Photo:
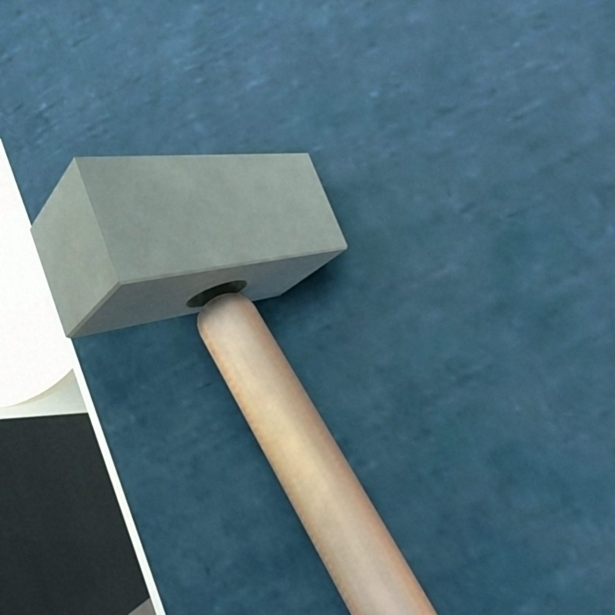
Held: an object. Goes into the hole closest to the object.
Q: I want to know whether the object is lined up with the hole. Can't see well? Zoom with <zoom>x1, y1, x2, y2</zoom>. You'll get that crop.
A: <zoom>90, 270, 340, 520</zoom>
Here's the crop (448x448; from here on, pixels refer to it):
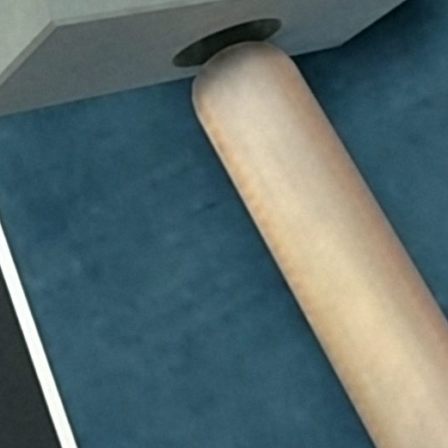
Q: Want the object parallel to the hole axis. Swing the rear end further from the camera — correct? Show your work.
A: If it were straight, the object would be seen about 77° from end-on
It's seen about 64° from end-on
Its rear end leans 77 - 64 = 13° nearer to the camera, so its leading end points further from the camera
Answer: Yes
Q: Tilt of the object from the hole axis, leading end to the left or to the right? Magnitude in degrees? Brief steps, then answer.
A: Leading end at (229, 61)
30 mm back along its center line: (331, 247)
If it were straight, that would be at (308, 267)
The difference has a component of 28.2 px to the right
At about 7.74 px/mm, that's 28.2 / 7.74 = 3.6 mm
Its rear end leans asin(3.6 / 30) = 7° that way, so its leading end points to the left
Answer: 7 deg left
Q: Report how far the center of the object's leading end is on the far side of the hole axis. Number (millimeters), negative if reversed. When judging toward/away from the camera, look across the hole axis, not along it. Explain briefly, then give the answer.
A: Leading end at (229, 61), hole at (227, 43)
Gap along the axis ≈ 1.4 mm
Pushed straight in, it lands at (226, 52)
Its miss has a component of 7.8 px further from the camera
Scale that way ≈ 1.74 px/mm
Offset = 7.8 / 1.74 = 4.5 mm
Answer: 4.5
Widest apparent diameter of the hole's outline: 118 px
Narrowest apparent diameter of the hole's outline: 28 px
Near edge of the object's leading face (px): (221, 42)
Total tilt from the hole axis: 15 deg
